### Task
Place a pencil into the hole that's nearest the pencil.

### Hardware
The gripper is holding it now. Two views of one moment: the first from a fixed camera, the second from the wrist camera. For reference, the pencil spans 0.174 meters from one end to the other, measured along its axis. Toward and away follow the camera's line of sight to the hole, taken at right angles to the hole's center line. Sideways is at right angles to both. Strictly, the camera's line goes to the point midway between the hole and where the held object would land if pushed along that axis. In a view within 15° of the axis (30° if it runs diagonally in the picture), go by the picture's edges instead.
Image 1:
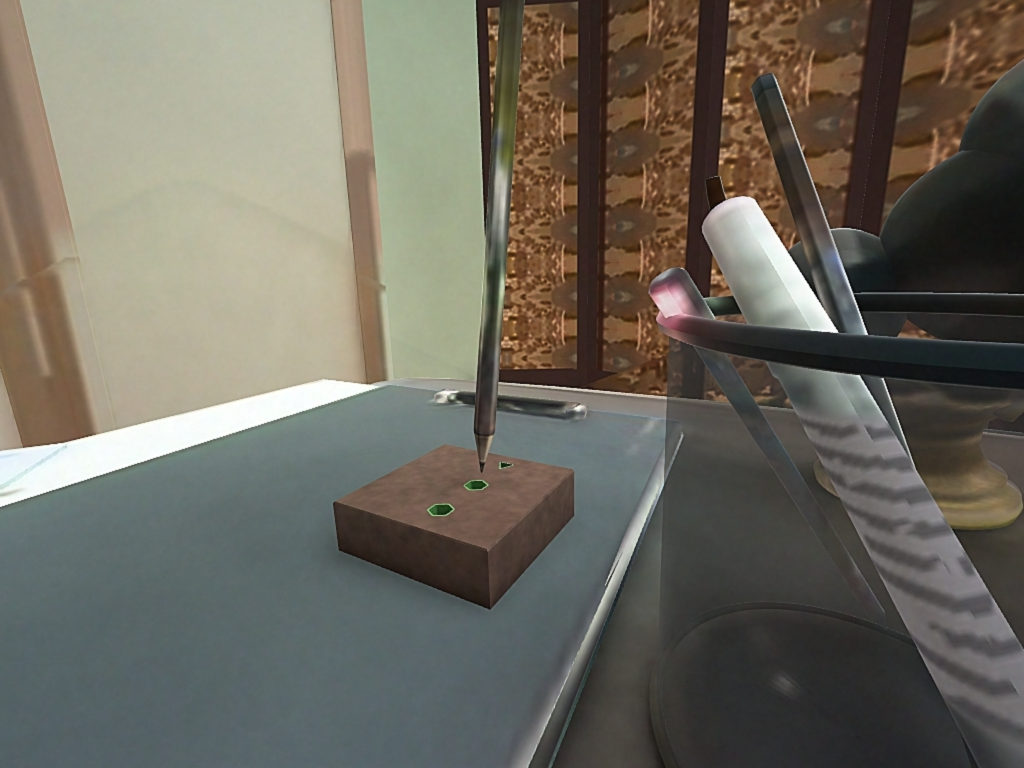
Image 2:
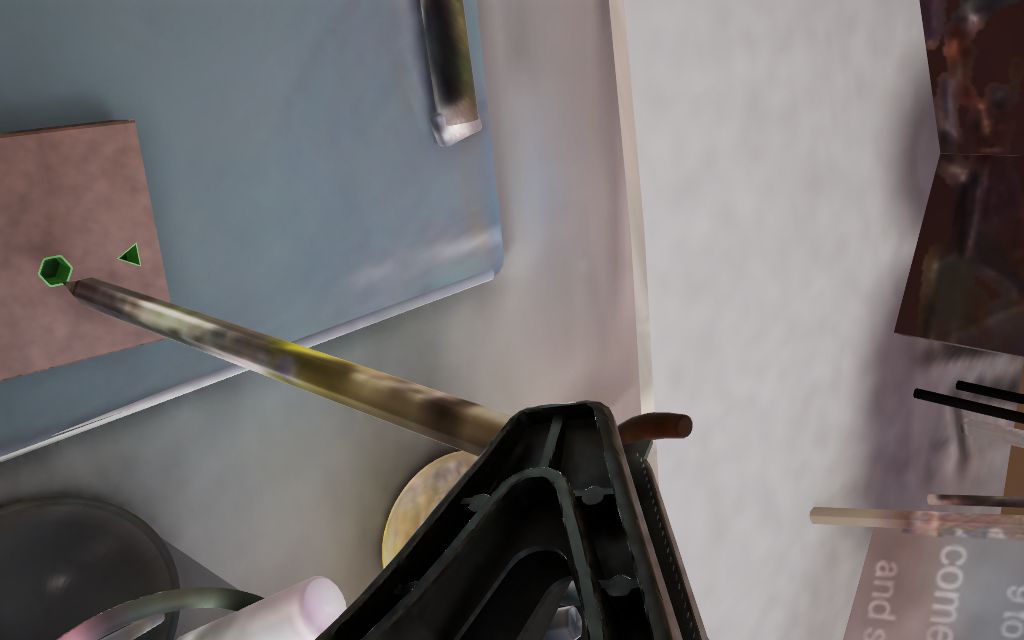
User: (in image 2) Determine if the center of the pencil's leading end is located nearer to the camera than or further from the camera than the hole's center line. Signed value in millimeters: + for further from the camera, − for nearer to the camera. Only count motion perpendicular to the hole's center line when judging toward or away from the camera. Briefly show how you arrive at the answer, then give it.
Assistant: Image 2: leading end at [63, 282], hole at [55, 271]
Image 1: leading end at [481, 472], hole at [475, 485]
Let g be the gap along the axis, d the offset away from image 2's camera, and s the offset downward in image 2
s ≈ 1.8 mm
In image 2 it looks 3.0 mm out along the axis: 0.26 g + 0.97 d - 0.01 s = 3.0
In image 1 it looks 4.2 mm out along the axis: 0.9 g + 0.1 d - 0.41 s = 4.2
Solving: g = 5.3 mm, d = 1.7 mm
Answer: 1.7
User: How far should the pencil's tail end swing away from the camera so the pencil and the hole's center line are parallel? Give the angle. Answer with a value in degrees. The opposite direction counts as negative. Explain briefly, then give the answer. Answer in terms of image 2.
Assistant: Leading end at [63, 282]
50 mm back along its center line: [153, 314]
If it were straight, that would be at [123, 313]
The difference has a component of 27.9 px further from the camera
At about 4.52 px/mm, that's 27.9 / 4.52 = 6.2 mm
Its tail end leans asin(6.2 / 50) = 7° that way, so its leading end points nearer to the camera
Answer: -7
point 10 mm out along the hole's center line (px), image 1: [474, 458]
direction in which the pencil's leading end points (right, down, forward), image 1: [-0.07, 0.99, 0.14]
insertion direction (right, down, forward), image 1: [0.03, 0.97, 0.23]
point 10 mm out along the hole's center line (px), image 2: [65, 275]
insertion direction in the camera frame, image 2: [-0.63, -0.16, 0.76]
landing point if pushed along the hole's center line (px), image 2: [58, 280]
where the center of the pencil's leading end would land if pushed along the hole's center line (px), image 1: [482, 486]
